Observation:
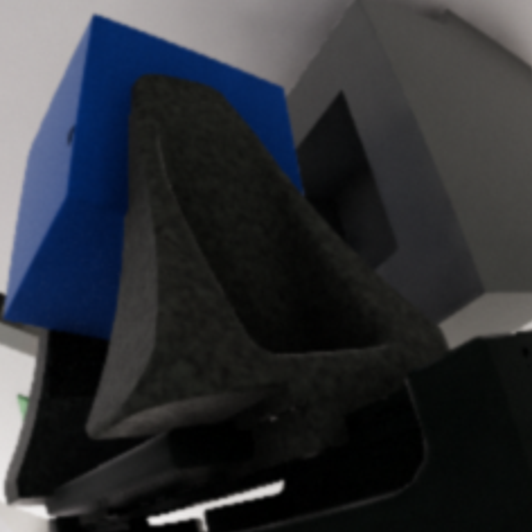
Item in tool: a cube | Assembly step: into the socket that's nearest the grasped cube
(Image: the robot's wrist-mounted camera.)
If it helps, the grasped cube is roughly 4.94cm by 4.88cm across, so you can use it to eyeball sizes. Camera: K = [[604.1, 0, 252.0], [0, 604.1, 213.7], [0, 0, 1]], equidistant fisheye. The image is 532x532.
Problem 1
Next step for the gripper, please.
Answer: Swing the cube's tail end 10° toward the bottom of the picture and 2° to the far side, pivoting on its leading end. Shift the cube 0.4 cm toward the top of the picture and 1.4 cm to the far side. Then guide it straight in.

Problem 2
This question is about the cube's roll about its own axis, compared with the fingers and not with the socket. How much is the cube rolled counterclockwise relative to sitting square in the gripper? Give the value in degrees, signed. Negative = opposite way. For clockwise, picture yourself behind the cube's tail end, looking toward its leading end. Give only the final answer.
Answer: 2

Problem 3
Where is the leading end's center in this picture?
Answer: (242, 224)

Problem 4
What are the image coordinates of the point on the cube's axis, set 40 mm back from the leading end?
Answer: (83, 179)

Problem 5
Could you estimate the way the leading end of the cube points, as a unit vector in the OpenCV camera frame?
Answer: [0.84, 0.25, 0.48]

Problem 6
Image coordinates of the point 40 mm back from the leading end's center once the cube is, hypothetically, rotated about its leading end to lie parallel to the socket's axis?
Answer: (76, 210)

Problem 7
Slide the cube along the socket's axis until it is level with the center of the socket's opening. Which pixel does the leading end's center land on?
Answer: (346, 232)
